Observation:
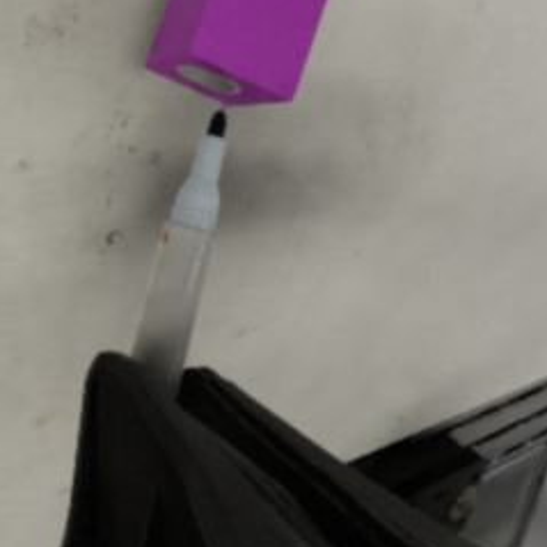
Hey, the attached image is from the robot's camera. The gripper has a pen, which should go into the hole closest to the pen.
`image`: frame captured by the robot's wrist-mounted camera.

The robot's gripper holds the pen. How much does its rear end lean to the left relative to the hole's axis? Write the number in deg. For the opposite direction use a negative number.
-5

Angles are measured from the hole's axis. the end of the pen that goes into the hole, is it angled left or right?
left

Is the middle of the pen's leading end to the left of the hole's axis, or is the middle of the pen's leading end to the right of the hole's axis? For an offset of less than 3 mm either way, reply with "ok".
right

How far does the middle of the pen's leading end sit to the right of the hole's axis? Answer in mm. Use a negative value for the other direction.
+6.0

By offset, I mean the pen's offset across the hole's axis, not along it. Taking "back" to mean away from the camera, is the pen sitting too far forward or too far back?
too far forward

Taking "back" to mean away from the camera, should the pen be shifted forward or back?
back

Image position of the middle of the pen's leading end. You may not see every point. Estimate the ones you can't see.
(221, 111)

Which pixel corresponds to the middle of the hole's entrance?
(208, 79)

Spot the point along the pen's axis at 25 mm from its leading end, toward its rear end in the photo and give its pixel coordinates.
(197, 204)

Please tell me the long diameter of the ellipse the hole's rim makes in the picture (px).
58

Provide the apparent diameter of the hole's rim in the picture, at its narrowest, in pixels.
13

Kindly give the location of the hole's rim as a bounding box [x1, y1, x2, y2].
[181, 67, 236, 91]

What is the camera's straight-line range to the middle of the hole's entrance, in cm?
15.6 cm

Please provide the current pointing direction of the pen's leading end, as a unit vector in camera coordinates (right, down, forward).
[0.24, -0.95, 0.21]

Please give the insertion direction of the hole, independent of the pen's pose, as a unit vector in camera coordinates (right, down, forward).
[0.33, -0.94, 0.11]

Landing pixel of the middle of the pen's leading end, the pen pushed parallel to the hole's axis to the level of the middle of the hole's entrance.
(232, 80)

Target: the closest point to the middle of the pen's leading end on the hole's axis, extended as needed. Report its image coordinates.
(198, 109)
